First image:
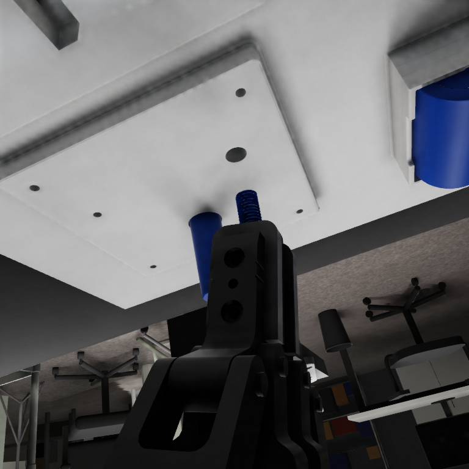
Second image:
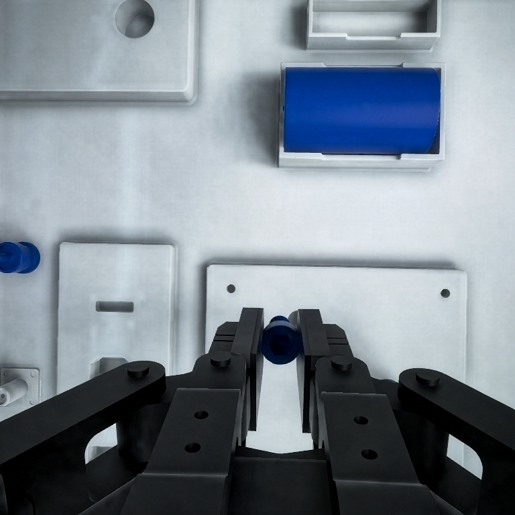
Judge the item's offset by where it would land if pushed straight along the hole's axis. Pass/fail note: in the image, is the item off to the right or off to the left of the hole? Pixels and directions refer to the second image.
Off to the left
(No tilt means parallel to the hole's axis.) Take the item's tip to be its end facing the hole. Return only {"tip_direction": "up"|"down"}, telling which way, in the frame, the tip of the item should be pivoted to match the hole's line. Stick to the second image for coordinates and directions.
{"tip_direction": "down"}
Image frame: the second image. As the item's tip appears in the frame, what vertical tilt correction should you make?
Tip tilted down
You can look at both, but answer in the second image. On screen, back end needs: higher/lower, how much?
Higher, 4.2°
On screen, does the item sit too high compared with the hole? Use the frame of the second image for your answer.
Yes
